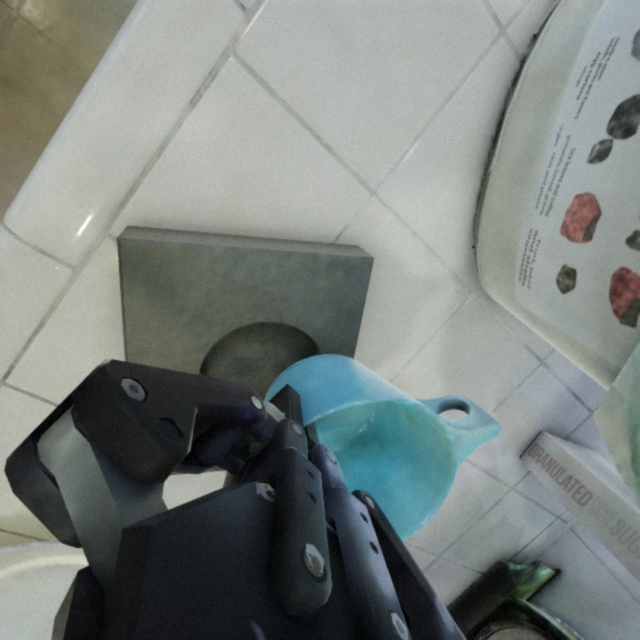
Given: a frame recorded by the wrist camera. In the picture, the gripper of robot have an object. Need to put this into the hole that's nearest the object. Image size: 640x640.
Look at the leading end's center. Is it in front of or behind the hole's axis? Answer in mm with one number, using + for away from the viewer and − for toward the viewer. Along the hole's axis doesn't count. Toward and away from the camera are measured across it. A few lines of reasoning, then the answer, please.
Leading end at (319, 402), hole at (264, 379)
Gap along the axis ≈ 23.4 mm
Pushed straight in, it lands at (310, 380)
Its miss has a component of 16.4 px away from the viewer
Scale that way ≈ 1.31 px/mm
Offset = 16.4 / 1.31 = 12.5 mm
Final answer: 12.5
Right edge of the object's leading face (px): (372, 383)
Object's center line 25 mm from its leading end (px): (332, 431)
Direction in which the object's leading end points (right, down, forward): [-0.26, -0.42, 0.87]
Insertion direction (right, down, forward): [-0.25, -0.42, 0.87]
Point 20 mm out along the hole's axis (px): (268, 398)
